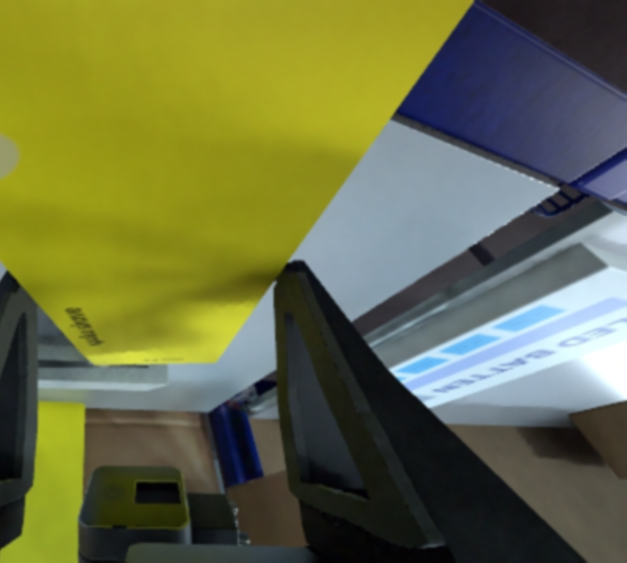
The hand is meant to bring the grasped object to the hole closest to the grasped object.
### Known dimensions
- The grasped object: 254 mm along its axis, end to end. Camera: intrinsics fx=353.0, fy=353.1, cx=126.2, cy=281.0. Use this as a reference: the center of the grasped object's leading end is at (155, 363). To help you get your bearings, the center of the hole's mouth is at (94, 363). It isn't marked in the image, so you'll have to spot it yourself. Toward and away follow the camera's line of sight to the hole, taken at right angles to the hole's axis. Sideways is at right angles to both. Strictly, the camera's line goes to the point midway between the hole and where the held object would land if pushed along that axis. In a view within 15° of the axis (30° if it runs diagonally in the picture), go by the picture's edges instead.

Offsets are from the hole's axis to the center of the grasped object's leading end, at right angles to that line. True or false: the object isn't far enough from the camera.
False

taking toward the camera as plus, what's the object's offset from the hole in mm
-28.0 mm

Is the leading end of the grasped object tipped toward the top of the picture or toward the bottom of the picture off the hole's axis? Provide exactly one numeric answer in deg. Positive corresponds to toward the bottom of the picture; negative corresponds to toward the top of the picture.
12

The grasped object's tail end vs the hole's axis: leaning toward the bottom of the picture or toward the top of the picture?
up

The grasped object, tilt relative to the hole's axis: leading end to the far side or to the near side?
far side

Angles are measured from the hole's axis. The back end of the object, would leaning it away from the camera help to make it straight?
Yes

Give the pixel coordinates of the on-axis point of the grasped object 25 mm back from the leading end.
(154, 354)

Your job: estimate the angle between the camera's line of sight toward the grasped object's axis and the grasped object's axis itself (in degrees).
11°

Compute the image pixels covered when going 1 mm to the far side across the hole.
1.5

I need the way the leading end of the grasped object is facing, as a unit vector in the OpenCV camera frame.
[0.08, 0.41, 0.91]

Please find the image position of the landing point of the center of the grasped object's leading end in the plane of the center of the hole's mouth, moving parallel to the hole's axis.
(141, 369)

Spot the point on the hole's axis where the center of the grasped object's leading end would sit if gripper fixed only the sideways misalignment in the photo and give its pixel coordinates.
(104, 357)
